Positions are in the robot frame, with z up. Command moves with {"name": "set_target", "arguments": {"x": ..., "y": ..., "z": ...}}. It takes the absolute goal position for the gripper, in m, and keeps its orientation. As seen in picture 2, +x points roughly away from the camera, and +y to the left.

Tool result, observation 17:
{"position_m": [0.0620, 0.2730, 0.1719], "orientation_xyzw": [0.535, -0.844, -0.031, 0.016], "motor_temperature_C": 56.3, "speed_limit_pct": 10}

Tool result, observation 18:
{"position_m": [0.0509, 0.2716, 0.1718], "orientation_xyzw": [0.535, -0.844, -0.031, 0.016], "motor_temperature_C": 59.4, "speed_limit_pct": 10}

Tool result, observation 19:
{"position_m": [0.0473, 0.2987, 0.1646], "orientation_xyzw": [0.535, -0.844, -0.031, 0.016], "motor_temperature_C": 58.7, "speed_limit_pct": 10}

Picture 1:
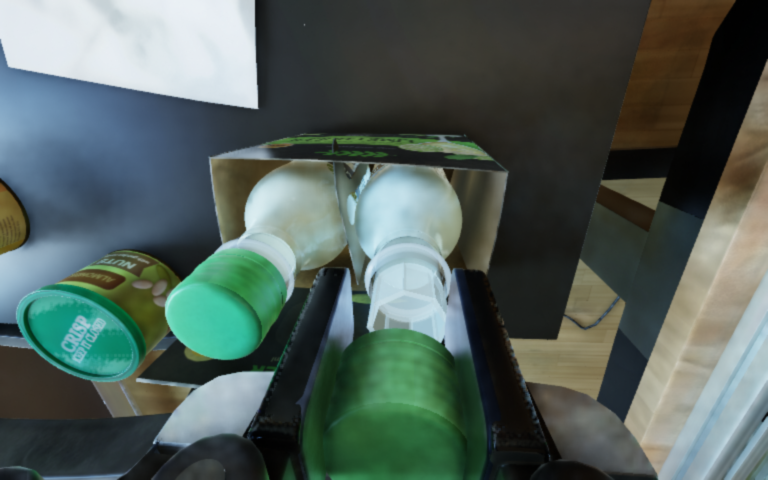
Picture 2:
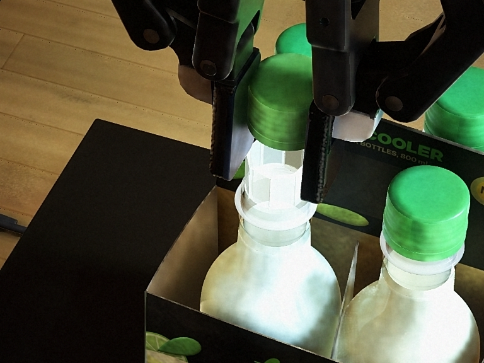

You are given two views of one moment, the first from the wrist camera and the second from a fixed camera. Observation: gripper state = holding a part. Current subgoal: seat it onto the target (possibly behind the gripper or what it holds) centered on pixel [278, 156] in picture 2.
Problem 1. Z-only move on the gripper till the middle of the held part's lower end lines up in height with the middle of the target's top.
{"name": "set_target", "arguments": {"x": 0.0473, "y": 0.2987, "z": 0.1499}}
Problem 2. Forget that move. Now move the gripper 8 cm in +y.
{"name": "set_target", "arguments": {"x": 0.0473, "y": 0.3787, "z": 0.1646}}
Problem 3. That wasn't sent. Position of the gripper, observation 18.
[0.0509, 0.2716, 0.1718]
